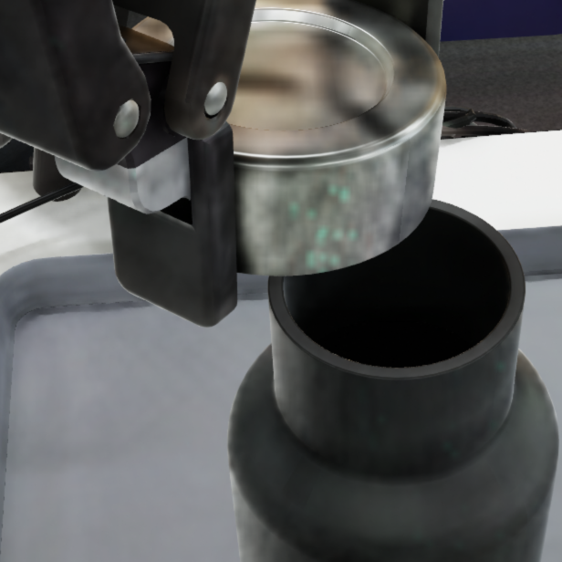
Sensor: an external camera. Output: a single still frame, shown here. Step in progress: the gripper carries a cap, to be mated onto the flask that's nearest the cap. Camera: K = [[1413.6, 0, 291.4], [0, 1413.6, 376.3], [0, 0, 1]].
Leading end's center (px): (273, 177)
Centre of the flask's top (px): (395, 281)
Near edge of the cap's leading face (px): (271, 278)
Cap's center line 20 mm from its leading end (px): (276, 79)
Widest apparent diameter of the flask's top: 258 px
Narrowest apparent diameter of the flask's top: 184 px
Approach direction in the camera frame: [0.04, 0.65, 0.76]
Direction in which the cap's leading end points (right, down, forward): [-0.04, 0.73, 0.68]
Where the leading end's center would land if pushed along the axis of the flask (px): (279, 279)
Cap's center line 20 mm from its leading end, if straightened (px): (267, 87)
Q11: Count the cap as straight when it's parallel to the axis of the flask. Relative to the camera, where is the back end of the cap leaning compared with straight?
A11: Away from the camera
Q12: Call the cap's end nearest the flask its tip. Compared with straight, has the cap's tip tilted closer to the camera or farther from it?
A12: Closer to the camera.
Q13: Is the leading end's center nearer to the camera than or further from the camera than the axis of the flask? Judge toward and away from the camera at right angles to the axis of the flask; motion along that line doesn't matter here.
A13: Further
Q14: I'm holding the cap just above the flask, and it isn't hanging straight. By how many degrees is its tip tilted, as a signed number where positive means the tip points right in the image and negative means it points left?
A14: -4°
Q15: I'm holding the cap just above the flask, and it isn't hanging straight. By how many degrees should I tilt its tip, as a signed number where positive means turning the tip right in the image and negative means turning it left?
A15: 4°
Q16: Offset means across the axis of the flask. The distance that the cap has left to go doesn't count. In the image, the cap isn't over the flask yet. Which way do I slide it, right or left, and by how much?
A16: Right, 22.3 mm
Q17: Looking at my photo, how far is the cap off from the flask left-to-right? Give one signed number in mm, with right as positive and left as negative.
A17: -22.3 mm
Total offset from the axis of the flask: 22.3 mm
